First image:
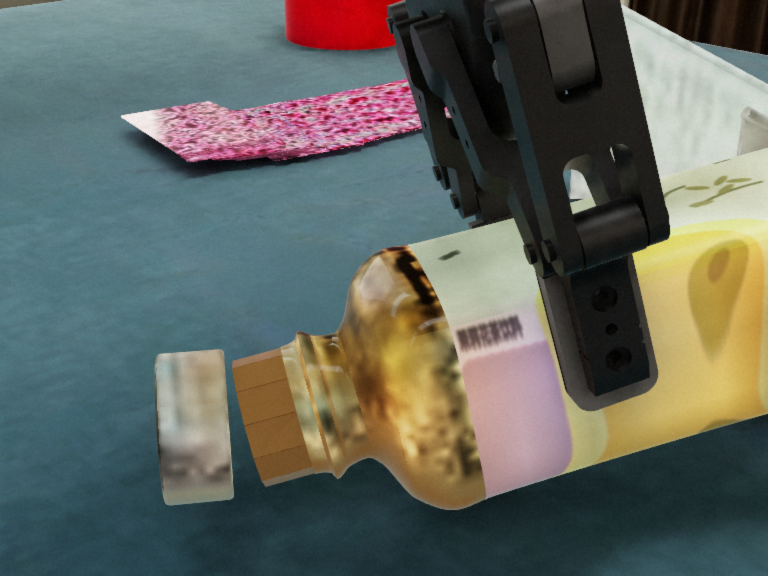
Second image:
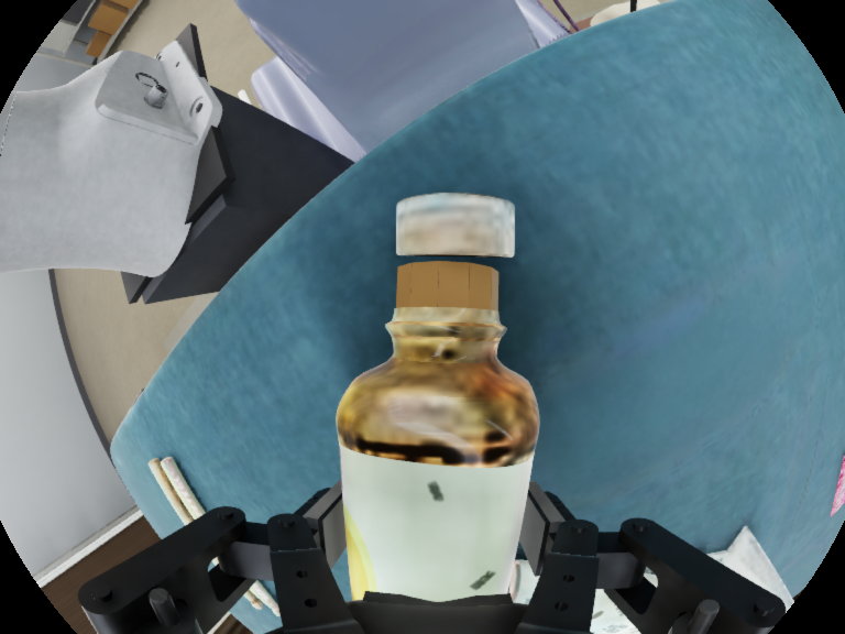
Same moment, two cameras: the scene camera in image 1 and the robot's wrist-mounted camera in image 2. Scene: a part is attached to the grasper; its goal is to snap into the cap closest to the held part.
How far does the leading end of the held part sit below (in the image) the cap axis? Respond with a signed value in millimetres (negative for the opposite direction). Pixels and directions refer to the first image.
0.4
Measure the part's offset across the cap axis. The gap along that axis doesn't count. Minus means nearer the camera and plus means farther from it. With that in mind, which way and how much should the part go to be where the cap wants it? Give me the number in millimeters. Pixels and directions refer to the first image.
+2.6 mm
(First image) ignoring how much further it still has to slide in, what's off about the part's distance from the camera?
it's too close
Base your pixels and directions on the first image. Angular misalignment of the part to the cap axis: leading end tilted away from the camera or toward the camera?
Away
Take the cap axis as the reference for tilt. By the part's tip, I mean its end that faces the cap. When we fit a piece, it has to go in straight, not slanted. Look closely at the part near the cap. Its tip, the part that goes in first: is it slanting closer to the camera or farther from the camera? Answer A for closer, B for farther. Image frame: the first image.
B
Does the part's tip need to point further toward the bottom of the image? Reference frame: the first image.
No
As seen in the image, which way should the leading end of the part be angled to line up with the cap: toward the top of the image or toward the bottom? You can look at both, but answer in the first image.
top
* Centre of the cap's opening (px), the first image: (228, 423)
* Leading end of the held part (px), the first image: (248, 423)
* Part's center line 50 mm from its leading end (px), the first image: (426, 373)
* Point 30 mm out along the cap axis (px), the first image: (338, 414)
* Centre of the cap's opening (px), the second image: (455, 255)
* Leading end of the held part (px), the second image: (447, 270)
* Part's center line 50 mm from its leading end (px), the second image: (442, 415)
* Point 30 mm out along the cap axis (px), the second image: (453, 340)
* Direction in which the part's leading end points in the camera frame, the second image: [0.03, -1.00, 0.03]
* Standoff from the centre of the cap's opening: 5.2 mm
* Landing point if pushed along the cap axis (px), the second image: (447, 255)
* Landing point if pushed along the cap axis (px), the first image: (229, 425)
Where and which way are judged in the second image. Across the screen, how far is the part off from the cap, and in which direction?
2.5 mm to the left
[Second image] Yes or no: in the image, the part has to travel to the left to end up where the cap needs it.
No
